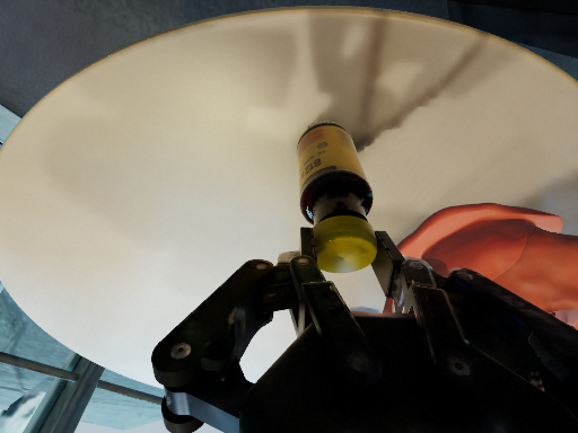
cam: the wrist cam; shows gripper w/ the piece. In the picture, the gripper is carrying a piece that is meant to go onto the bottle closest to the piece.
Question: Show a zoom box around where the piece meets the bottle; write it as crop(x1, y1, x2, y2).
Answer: crop(270, 160, 390, 280)
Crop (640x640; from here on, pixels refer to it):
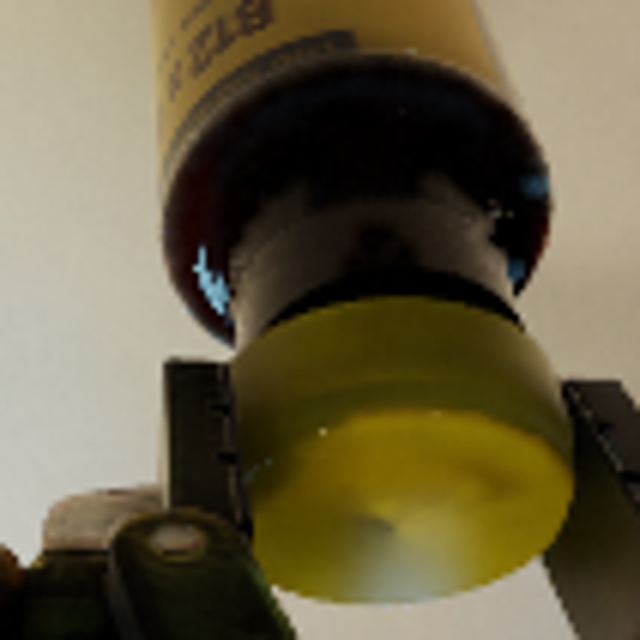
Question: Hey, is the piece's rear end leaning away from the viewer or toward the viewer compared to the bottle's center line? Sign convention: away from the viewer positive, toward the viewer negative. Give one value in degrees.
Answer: 7
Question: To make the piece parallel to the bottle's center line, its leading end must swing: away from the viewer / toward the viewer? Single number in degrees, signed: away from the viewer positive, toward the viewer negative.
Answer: 7
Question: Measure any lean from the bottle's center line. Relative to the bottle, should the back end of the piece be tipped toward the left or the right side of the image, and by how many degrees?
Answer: Toward the right side, 2 degrees
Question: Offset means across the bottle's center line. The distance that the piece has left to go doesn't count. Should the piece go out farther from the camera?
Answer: No
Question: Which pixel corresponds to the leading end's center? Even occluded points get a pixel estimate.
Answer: (378, 413)
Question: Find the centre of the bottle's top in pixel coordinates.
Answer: (385, 377)
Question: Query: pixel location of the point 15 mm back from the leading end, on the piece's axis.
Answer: (394, 524)
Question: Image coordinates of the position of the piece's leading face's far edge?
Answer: (398, 507)
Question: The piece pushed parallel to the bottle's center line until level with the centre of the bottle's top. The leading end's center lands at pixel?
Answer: (375, 396)
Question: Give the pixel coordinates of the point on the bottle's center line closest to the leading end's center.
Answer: (389, 393)
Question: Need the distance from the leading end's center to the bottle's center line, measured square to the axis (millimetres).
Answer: 3 mm
